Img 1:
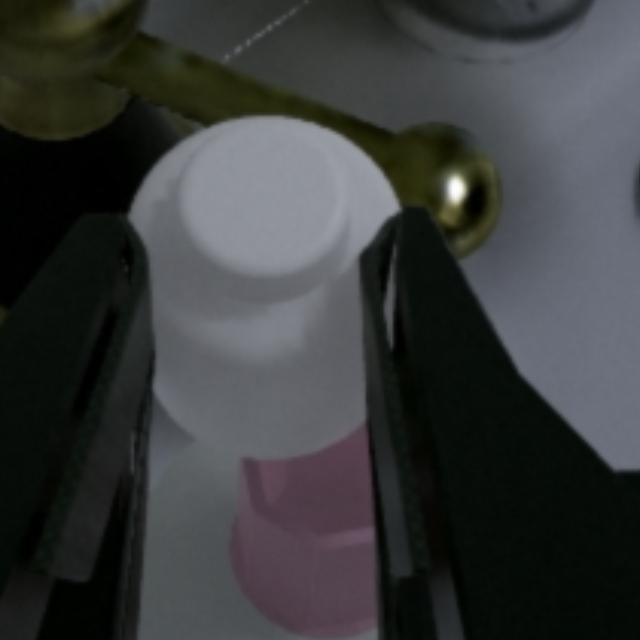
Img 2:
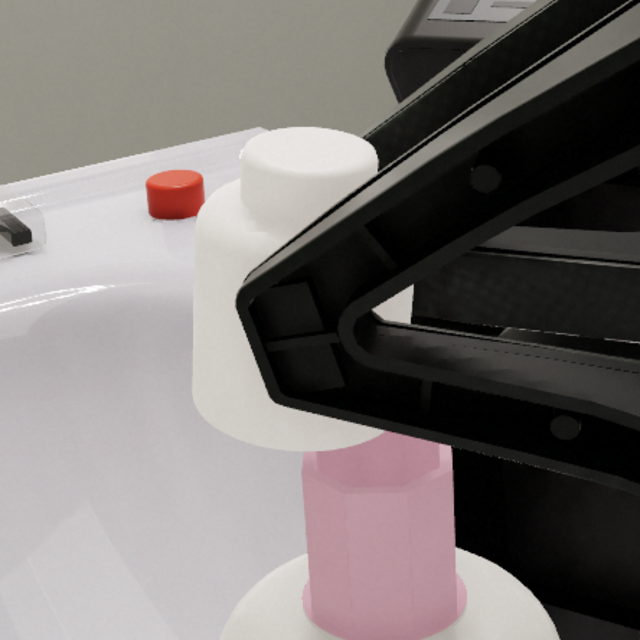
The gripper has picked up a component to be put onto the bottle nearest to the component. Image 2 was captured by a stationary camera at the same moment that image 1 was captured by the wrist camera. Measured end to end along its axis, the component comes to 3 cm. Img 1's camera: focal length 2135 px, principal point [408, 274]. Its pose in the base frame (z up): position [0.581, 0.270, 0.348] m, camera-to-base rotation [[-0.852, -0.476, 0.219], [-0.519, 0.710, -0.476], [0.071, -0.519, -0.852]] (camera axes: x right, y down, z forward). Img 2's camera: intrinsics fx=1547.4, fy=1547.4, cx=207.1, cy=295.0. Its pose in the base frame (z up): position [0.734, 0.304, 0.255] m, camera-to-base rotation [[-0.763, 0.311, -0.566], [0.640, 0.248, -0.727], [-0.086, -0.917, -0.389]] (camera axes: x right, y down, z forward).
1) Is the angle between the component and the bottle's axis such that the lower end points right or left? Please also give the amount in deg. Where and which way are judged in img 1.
right, 2 deg

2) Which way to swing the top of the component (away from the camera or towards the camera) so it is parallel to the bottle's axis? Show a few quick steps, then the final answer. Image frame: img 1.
Lower end at [271, 338]
20 mm back along its center line: [265, 245]
If it were straight, that would be at [275, 220]
The difference has a component of 24.4 px towards the camera
At about 10.1 px/mm, that's 24.4 / 10.1 = 2.4 mm
Its top leans asin(2.4 / 20) = 7° that way, so its lower end points away from the camera
Answer: away

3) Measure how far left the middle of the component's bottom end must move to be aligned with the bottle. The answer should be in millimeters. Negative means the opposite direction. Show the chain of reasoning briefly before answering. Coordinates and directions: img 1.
Lower end at [271, 338], bottle at [335, 462]
Gap along the axis ≈ 10.7 mm
Pushed straight on, it lands at [269, 393]
Its miss has a component of 70.0 px left
Scale that way ≈ 10.49 px/mm
Offset = 70.0 / 10.49 = 6.7 mm
Answer: -6.7

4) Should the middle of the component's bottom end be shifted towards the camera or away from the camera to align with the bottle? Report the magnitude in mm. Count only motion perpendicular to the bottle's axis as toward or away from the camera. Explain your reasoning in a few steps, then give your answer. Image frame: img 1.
Img 1: lower end at [271, 338], bottle at [335, 462]
Img 2: lower end at [297, 394], bottle at [377, 455]
Let g be the gap along the axis, d the offset away from img 1's camera, and s the offset to the right in img 1
s ≈ -6.7 mm
In img 1 it looks 10.8 mm out along the axis: 0.44 g + 0.9 d + 0.03 s = 10.8
In img 2 it looks 7.2 mm out along the axis: 0.87 g + 0.13 d + 0.47 s = 7.2
Solving: g = 10.9 mm, d = 6.9 mm
Answer: towards, 6.9 mm
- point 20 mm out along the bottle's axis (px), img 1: [345, 360]
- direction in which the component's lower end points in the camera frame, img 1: [-0.04, 0.41, 0.91]
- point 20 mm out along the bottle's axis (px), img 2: [370, 298]
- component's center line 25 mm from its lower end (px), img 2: [308, 188]
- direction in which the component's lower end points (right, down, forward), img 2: [-0.02, 0.89, 0.46]
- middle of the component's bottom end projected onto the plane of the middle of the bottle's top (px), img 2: [303, 477]

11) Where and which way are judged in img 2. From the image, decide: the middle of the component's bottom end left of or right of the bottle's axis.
left
